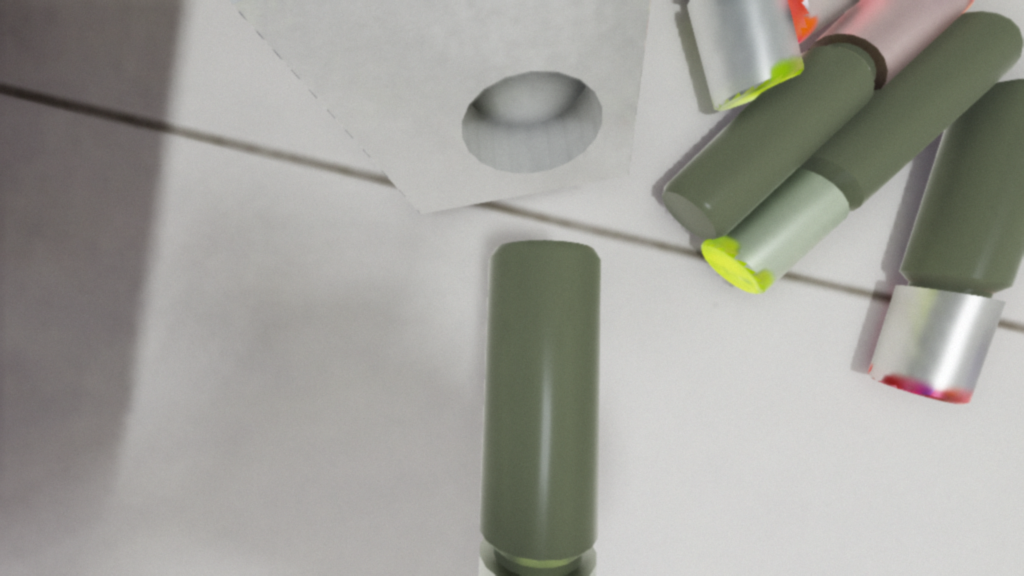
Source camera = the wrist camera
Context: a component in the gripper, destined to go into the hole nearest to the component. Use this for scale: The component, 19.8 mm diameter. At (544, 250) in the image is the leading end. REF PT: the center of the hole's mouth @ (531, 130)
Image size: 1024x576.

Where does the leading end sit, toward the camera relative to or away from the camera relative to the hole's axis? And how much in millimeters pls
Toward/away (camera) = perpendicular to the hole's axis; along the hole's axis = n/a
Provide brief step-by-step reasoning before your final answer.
Leading end at (544, 250), hole at (531, 130)
Gap along the axis ≈ 13.9 mm
Pushed straight in, it lands at (537, 184)
Its miss has a component of 53.1 px away from the camera
Scale that way ≈ 3.63 px/mm
Offset = 53.1 / 3.63 = 14.6 mm
Answer: away, 14.6 mm

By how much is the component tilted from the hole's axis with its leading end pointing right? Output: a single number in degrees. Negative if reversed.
8

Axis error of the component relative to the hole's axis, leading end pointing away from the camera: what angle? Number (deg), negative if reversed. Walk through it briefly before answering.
If it were straight, the component would be seen about 66° from end-on
It's seen about 79° from end-on
Its back end leans 79 - 66 = 13° away from the camera, so its leading end points toward the camera
Answer: -13

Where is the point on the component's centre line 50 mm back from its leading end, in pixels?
(537, 544)

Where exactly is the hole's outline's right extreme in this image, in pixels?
(602, 120)

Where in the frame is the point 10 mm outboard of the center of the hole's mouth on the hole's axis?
(538, 186)
